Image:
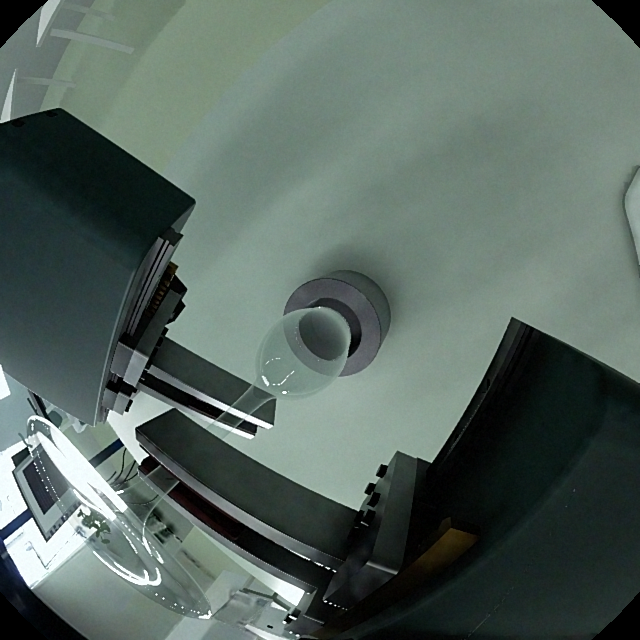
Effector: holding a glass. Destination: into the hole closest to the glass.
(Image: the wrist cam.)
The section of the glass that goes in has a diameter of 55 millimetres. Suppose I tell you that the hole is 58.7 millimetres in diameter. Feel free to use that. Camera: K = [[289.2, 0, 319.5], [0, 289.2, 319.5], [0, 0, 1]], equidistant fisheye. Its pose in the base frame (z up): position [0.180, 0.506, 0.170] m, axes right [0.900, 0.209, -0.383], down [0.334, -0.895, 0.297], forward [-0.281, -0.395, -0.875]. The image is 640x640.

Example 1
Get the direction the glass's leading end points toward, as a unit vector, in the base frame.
[-0.09, -0.15, -0.98]

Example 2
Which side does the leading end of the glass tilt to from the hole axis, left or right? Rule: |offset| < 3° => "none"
Left

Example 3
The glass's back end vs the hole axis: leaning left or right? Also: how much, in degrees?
Right, 6.9°

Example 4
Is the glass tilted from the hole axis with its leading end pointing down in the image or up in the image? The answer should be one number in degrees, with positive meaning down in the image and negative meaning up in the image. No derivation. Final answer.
7.4

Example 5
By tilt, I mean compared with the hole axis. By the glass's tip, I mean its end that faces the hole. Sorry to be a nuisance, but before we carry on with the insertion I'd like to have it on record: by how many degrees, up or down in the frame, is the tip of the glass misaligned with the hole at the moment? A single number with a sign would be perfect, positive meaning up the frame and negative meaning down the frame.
-7.4°

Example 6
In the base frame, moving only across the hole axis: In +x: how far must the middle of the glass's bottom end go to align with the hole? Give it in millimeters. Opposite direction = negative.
2

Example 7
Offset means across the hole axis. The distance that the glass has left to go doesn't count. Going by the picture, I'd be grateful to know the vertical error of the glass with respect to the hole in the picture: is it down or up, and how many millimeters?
Down, 2 mm

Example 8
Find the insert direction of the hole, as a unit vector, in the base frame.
[0.00, 0.00, -1.00]

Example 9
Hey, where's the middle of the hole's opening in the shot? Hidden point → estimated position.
(329, 330)

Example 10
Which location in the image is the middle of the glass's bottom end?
(322, 335)

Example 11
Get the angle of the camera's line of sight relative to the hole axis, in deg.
29.0°

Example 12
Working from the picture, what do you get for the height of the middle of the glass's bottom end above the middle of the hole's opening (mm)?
8 mm

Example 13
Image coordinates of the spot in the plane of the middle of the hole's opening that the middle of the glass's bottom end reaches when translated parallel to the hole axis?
(325, 332)

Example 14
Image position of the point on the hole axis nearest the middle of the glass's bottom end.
(325, 333)
